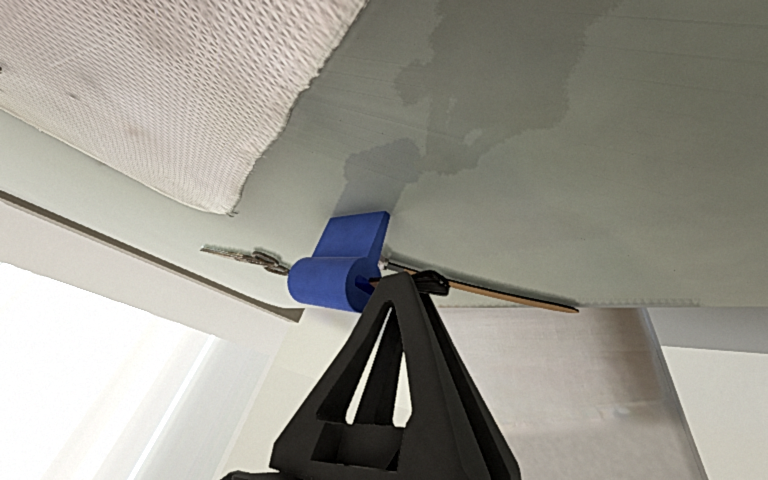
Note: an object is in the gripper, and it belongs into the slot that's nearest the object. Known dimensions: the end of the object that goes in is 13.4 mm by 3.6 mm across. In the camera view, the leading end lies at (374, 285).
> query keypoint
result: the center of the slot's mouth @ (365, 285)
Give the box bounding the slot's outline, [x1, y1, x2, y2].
[354, 274, 374, 295]
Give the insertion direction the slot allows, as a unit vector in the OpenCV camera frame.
[-0.78, 0.04, 0.62]
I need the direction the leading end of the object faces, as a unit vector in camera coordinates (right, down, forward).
[-0.79, 0.12, 0.60]
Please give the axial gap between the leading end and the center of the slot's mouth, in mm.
2.0
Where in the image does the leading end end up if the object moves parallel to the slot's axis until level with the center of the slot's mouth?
(371, 285)
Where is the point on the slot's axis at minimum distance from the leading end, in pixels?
(368, 285)
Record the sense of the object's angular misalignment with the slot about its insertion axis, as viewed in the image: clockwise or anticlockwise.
clockwise
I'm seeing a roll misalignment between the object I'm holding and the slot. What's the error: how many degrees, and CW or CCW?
8° CW
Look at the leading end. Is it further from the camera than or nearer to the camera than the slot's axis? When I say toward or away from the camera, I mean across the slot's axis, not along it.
Further
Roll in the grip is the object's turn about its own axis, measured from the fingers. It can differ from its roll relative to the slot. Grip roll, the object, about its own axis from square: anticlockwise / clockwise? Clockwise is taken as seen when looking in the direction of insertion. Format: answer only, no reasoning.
Clockwise
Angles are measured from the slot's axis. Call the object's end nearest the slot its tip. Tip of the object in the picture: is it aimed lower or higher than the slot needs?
lower
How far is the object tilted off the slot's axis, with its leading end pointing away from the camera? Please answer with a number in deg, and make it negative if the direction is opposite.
0
